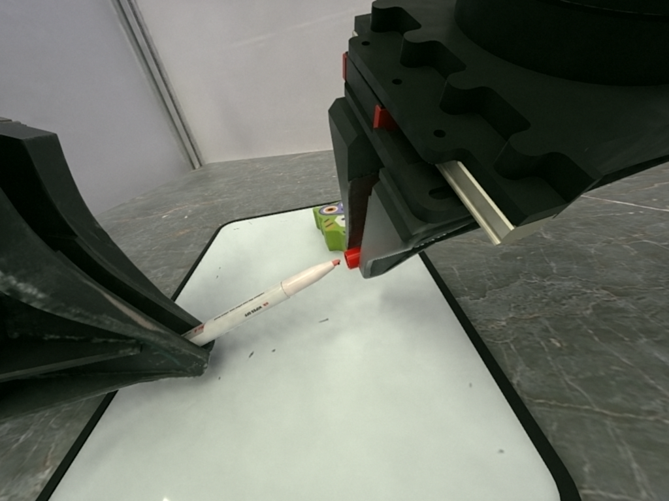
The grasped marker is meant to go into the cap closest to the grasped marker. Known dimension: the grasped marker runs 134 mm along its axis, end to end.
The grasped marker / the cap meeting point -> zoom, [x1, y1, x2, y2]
[280, 230, 380, 330]
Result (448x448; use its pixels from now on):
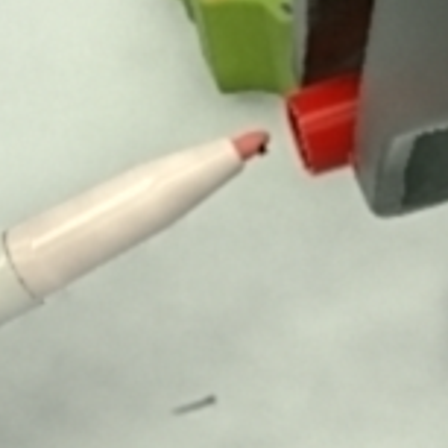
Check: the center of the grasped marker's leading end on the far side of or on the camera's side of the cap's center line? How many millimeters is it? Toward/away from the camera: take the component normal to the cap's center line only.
Hard to tell from this view: probably between 7.0 mm to the camera's side and 4.0 mm to the far side. A closer look or another angle would help.
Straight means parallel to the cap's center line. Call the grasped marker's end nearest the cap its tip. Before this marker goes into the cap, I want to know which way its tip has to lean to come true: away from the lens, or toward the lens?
Away from the lens
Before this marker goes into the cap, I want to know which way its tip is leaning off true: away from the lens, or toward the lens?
Toward the lens
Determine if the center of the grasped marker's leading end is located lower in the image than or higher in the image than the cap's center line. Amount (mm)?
Higher, 1.1 mm
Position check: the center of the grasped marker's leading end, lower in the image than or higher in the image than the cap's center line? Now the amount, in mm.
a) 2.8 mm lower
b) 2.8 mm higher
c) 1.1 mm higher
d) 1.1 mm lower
c
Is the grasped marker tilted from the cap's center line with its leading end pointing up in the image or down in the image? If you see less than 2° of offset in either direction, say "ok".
Up
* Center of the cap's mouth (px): [297, 136]
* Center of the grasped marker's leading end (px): [269, 135]
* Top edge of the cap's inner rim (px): [287, 101]
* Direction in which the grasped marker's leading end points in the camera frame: [0.88, -0.48, -0.03]
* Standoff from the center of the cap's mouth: 3.8 mm
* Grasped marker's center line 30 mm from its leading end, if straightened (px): [20, 211]
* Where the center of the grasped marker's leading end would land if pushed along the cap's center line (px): [300, 126]
